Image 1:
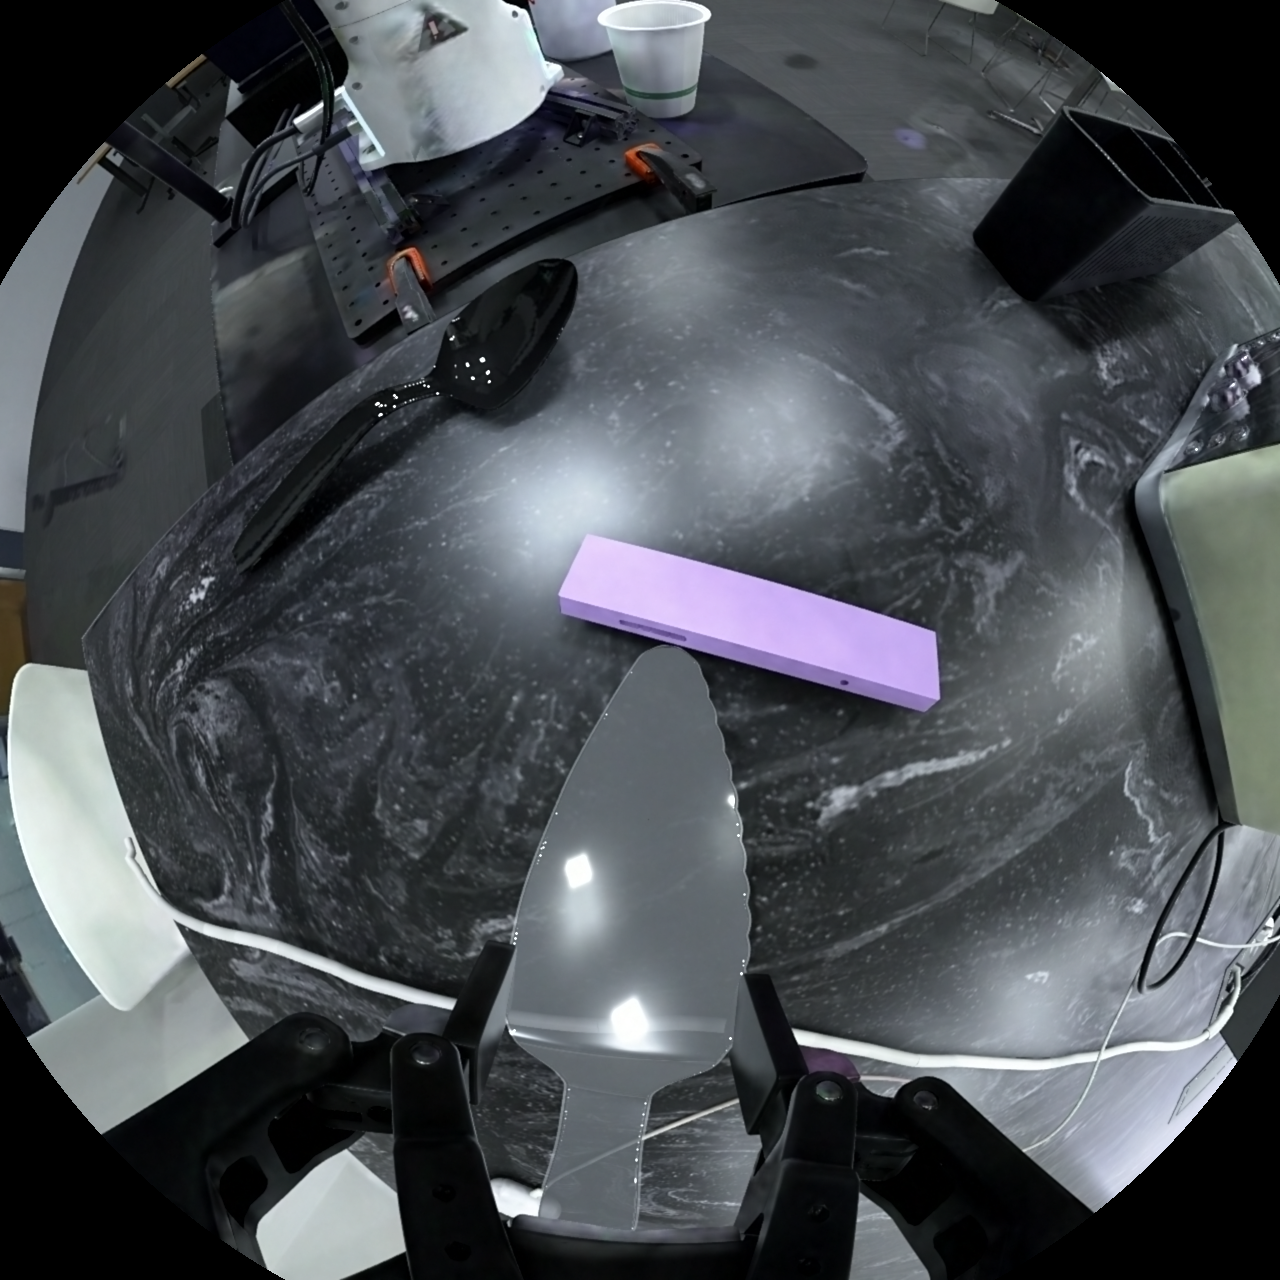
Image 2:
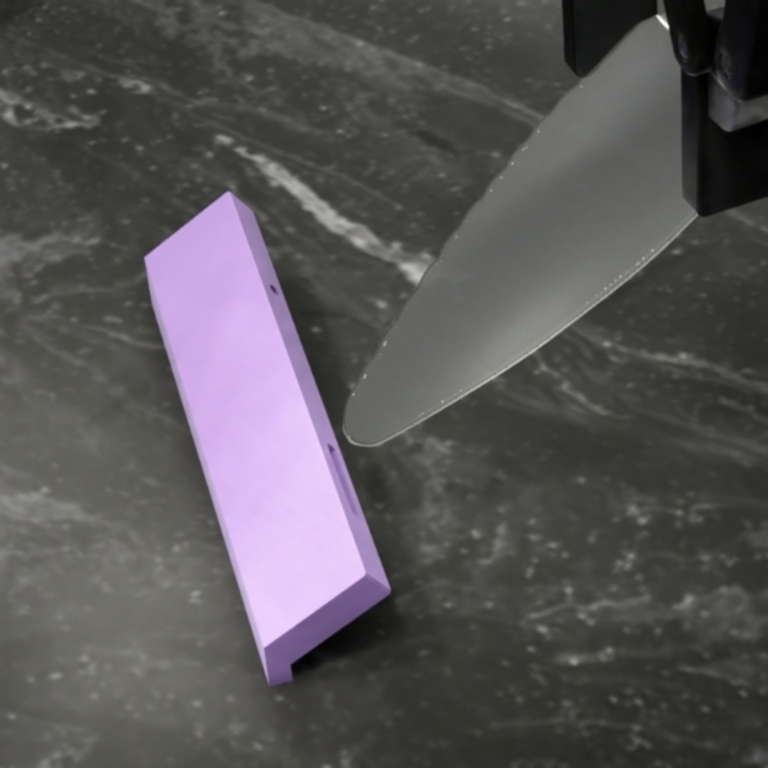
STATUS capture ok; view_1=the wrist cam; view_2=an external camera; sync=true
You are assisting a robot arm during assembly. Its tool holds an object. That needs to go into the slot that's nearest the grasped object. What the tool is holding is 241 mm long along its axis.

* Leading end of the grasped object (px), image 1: (671, 645)
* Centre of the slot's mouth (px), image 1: (652, 630)
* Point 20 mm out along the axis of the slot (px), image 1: (636, 680)
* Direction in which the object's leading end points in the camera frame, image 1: [0.13, -0.83, 0.55]
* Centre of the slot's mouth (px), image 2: (342, 479)
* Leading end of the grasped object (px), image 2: (345, 435)
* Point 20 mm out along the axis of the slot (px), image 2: (408, 431)
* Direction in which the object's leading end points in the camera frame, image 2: [-0.73, 0.66, 0.18]
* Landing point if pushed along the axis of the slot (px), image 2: (325, 450)
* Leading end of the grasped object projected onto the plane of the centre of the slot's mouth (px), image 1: (675, 630)
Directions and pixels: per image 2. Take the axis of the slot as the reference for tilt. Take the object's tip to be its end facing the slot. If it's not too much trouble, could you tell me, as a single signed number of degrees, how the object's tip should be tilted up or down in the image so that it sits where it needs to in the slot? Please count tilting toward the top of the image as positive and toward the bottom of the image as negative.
+6°
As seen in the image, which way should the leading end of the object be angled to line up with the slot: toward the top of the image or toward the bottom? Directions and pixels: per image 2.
top
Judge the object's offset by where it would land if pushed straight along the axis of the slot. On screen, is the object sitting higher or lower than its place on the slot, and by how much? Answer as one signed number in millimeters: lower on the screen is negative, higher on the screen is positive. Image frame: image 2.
+8.0 mm
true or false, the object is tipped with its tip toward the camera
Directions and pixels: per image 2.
true
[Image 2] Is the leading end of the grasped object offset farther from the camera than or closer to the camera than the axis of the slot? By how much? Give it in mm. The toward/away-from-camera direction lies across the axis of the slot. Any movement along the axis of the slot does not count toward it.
Farther, 2.6 mm
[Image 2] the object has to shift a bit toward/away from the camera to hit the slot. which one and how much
toward, 2.6 mm
